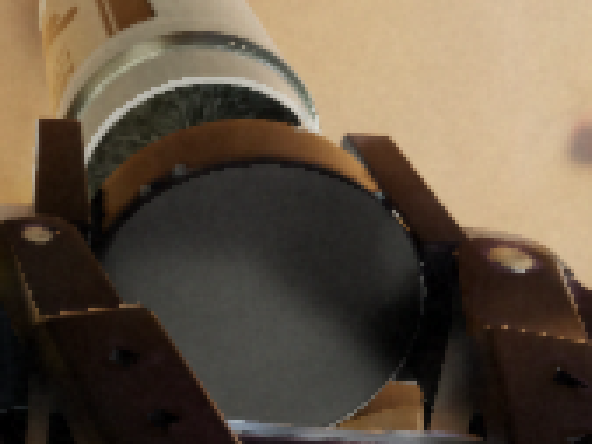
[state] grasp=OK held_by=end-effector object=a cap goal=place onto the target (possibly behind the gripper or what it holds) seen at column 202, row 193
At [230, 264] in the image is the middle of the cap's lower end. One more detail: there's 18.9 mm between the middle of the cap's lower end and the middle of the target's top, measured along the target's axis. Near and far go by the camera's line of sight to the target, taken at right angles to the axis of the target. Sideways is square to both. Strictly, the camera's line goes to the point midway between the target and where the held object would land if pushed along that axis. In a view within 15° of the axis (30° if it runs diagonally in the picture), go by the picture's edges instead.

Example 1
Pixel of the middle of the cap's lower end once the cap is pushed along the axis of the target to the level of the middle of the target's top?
[205, 196]
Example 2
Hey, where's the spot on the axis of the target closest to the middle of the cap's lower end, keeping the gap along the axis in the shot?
[226, 261]
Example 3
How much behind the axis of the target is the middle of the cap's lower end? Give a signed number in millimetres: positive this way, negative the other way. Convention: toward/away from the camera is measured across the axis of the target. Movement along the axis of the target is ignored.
1
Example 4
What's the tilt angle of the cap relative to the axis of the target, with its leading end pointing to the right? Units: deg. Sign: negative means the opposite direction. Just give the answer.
0
